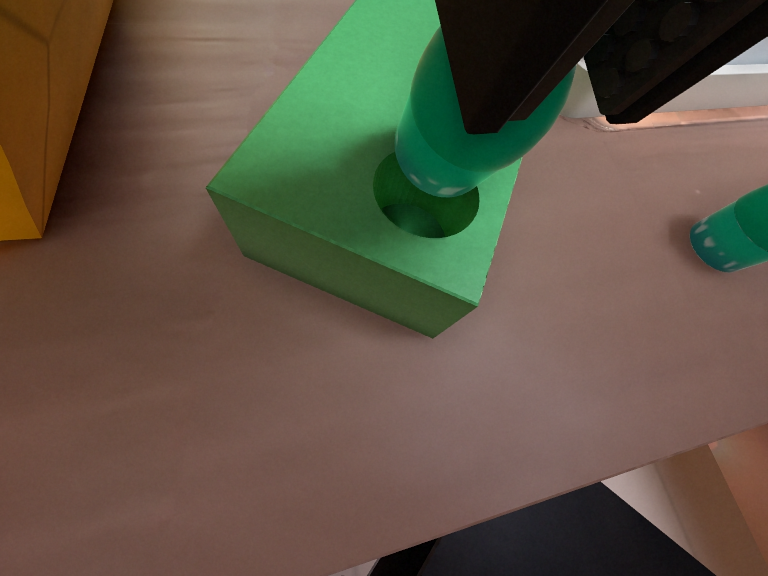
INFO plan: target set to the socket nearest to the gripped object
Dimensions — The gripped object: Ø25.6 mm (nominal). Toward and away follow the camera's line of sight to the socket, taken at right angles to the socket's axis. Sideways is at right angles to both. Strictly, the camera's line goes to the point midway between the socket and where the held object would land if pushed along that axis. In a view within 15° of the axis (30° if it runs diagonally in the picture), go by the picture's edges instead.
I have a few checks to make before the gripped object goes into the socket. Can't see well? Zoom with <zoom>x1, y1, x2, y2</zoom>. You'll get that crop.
<zoom>320, 50, 570, 300</zoom>
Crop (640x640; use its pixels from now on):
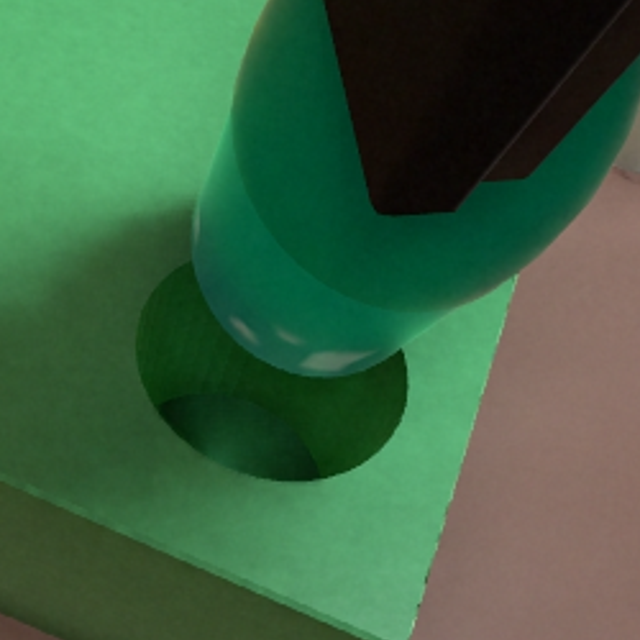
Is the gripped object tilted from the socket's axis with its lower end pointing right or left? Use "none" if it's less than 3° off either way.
left
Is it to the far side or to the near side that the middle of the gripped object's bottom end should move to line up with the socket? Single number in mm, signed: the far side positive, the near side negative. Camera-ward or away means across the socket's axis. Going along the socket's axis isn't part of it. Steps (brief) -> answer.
Lower end at [311, 257], socket at [274, 358]
Gap along the axis ≈ 4.3 mm
Pushed straight in, it lands at [297, 289]
Its miss has a component of 72.3 px to the far side
Scale that way ≈ 8.08 px/mm
Offset = 72.3 / 8.08 = 8.9 mm
So: -8.9
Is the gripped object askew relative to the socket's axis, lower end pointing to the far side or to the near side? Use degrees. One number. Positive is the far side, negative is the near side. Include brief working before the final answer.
Lower end at [311, 257]
10 mm back along its center line: [356, 198]
If it were straight, that would be at [349, 167]
The difference has a component of 21.3 px to the near side
At about 8.6 px/mm, that's 21.3 / 8.6 = 2.5 mm
Its tail end leans asin(2.5 / 10) = 14° that way, so its lower end points to the far side
So: +14
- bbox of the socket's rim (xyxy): [135, 248, 407, 481]
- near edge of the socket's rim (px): [227, 468]
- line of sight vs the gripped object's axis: 34°
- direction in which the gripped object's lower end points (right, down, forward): [-0.20, 0.07, 0.98]
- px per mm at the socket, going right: 10.6
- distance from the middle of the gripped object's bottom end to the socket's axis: 9.0 mm
